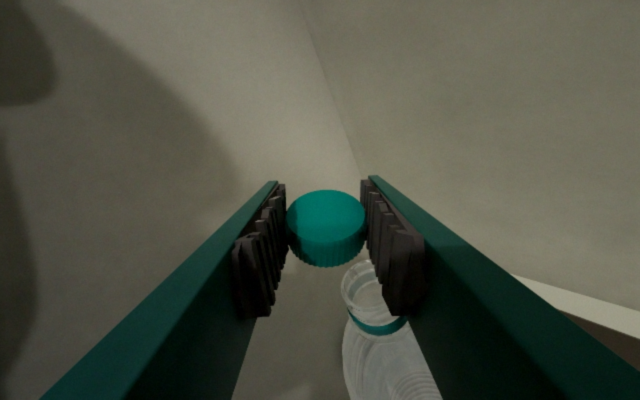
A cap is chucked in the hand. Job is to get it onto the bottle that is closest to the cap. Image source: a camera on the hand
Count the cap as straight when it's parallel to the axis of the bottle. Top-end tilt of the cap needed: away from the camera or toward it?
The top end needs tilting 18° away from the camera.
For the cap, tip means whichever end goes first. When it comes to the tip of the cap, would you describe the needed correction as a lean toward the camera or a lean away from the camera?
Toward
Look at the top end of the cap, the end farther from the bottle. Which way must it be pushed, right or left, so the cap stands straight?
Left
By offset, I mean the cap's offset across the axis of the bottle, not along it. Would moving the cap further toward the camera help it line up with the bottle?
Yes
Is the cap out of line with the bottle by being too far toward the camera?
No
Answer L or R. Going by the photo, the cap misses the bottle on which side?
L
